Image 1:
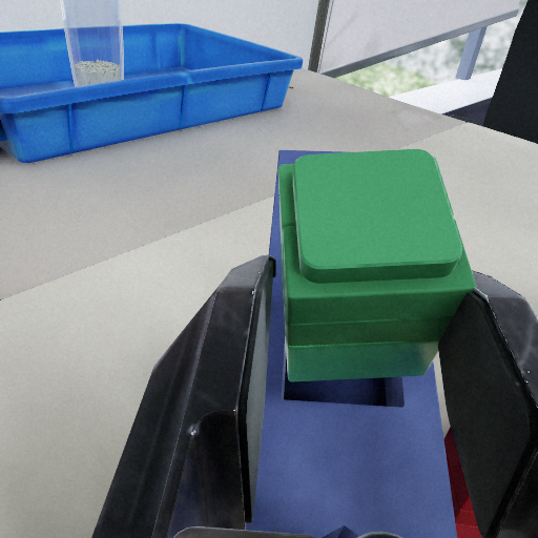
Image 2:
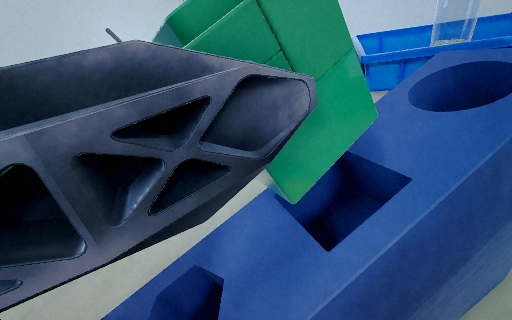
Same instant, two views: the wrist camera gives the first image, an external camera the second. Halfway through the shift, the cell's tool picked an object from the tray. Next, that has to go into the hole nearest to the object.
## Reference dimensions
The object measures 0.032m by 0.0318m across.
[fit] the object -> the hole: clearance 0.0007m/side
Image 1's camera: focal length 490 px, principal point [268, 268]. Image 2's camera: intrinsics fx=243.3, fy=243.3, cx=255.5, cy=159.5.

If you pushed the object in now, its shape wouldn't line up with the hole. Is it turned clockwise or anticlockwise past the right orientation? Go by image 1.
It's turned anticlockwise past it.
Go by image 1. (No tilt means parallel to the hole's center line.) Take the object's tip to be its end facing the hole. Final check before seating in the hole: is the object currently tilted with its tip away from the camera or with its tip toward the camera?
It is tilted with its tip 4° away from the camera.
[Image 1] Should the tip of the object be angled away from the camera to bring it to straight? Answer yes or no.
no
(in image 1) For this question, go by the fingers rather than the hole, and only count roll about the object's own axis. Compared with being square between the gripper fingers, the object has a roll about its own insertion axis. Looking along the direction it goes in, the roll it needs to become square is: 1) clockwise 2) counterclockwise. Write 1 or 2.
1
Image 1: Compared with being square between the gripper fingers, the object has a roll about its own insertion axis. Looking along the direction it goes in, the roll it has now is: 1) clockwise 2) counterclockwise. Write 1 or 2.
2
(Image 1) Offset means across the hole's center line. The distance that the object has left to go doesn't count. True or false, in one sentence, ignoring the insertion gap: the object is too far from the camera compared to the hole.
False, it is not too far from the camera.
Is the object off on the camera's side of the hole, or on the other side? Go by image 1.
the camera's side
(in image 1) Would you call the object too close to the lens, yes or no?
Yes
